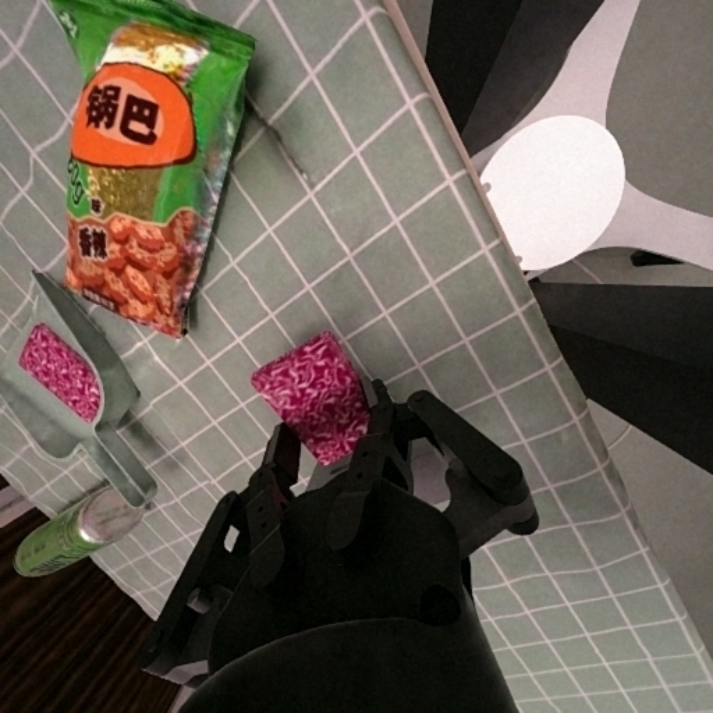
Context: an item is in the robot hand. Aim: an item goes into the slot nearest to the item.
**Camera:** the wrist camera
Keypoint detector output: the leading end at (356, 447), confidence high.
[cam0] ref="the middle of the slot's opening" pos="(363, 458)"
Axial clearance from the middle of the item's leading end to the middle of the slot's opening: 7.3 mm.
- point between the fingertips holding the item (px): (328, 412)
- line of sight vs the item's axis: 51 deg
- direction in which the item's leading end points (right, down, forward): [0.48, 0.79, 0.38]
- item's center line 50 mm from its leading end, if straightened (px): (319, 394)
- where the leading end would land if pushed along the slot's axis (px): (361, 455)
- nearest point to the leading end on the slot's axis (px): (358, 451)
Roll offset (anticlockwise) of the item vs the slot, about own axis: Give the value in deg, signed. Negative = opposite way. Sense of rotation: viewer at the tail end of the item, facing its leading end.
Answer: +12
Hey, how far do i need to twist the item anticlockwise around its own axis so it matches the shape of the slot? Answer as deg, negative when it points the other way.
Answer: -12
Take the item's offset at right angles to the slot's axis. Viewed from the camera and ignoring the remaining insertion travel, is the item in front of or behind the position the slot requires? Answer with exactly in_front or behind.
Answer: behind
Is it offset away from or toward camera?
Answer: Away
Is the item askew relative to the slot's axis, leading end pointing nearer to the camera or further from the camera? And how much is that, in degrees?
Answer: further, 12 deg
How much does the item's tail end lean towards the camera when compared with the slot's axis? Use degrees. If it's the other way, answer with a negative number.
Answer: +12
